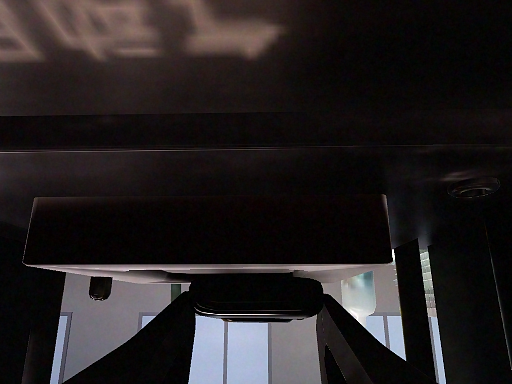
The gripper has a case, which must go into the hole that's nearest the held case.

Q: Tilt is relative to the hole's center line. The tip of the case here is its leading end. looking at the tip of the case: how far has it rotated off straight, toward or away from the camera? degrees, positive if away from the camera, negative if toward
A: +3°
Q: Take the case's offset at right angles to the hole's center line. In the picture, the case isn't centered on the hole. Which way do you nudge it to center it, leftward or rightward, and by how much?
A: Leftward, 10.4 mm
